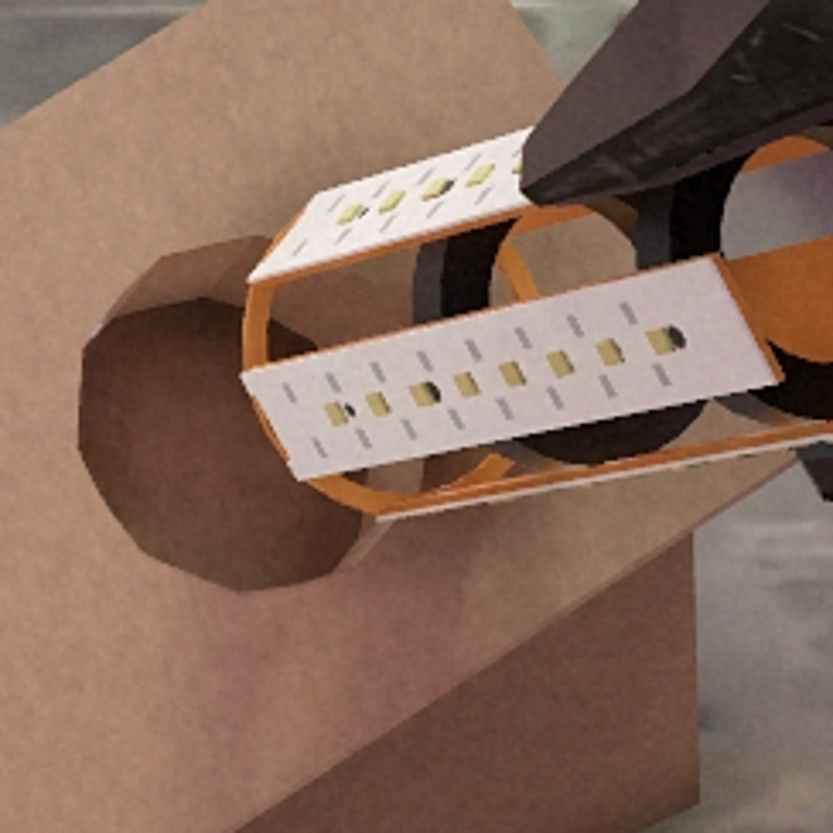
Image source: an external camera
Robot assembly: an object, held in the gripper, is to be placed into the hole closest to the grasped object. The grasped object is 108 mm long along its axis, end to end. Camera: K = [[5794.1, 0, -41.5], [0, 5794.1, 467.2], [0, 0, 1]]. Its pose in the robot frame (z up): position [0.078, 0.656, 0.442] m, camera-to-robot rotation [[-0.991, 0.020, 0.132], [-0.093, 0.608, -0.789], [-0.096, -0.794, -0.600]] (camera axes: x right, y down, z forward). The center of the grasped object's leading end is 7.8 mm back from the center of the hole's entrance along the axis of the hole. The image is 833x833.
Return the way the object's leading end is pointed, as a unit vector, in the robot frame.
[0.50, -0.64, -0.59]
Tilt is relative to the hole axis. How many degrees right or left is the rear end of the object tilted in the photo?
15° right.
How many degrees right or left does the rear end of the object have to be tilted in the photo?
15° left.
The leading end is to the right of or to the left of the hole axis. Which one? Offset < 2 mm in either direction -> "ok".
right
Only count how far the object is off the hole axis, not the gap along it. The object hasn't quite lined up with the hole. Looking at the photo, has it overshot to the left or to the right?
It has overshot to the right.
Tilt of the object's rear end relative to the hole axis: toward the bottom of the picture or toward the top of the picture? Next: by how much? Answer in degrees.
down, 4 degrees
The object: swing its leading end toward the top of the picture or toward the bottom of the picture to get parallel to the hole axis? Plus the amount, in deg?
down, 4 degrees
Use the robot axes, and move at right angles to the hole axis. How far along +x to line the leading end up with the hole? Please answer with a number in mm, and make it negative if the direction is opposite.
15
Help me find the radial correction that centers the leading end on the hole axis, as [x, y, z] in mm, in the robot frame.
[14.6, 7.5, -1.5]
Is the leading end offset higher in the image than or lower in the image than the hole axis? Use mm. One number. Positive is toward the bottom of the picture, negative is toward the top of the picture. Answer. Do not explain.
-6
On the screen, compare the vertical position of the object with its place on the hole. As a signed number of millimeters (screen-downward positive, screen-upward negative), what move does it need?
+6 mm
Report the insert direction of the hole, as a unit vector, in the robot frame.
[0.26, -0.65, -0.71]
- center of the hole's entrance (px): x=254, y=413
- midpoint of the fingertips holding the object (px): x=681, y=353
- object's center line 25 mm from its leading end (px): x=494, y=325
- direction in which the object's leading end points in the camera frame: [-0.38, 0.09, 0.92]
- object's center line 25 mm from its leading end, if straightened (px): x=440, y=306
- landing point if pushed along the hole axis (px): x=381, y=362
